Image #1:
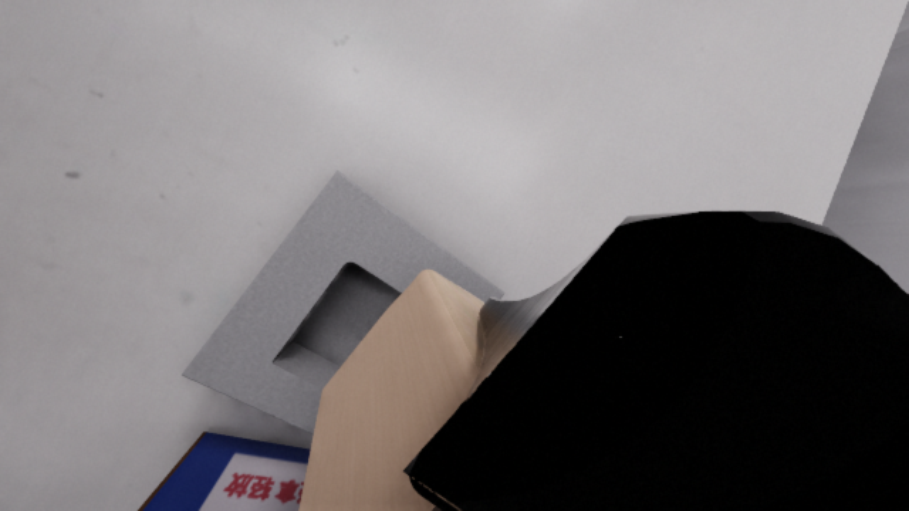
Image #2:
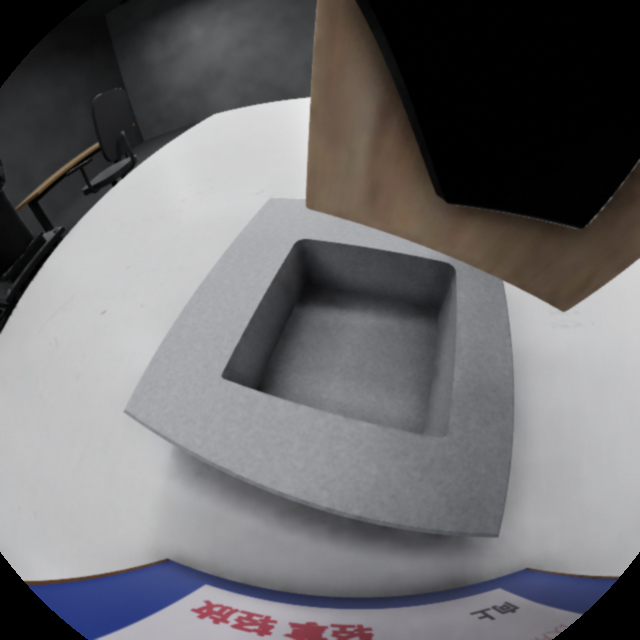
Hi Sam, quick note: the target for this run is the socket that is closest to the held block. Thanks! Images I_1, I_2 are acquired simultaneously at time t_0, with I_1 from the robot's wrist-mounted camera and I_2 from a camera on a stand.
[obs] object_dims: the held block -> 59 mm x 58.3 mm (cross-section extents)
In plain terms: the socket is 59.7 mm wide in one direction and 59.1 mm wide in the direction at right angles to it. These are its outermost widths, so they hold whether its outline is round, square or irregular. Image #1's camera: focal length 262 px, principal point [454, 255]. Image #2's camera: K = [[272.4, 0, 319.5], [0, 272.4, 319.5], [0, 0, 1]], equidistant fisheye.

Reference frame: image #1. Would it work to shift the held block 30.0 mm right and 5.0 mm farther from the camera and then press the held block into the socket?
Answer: Not yet. That move goes the wrong way. Swing the held block's back end 4.3° left and 14.6° closer to the camera, pivoting on its leading end. Shift the held block 30.0 mm left and 5.0 mm farther from the camera. Then guide it straight in.
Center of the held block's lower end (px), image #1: [435, 358]
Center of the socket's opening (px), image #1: [364, 341]
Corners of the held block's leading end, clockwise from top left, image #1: [424, 261], [528, 332], [443, 429], [321, 389]
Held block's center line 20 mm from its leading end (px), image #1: [449, 400]
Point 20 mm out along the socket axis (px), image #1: [359, 360]
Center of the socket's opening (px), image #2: [356, 312]
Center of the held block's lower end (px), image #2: [456, 177]
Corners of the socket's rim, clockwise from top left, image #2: [297, 237], [455, 264], [446, 438], [219, 377]
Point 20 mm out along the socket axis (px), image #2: [357, 260]
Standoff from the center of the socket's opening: 35.2 mm
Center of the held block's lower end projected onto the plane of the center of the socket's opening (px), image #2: [432, 274]
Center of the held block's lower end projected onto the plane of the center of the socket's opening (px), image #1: [424, 326]
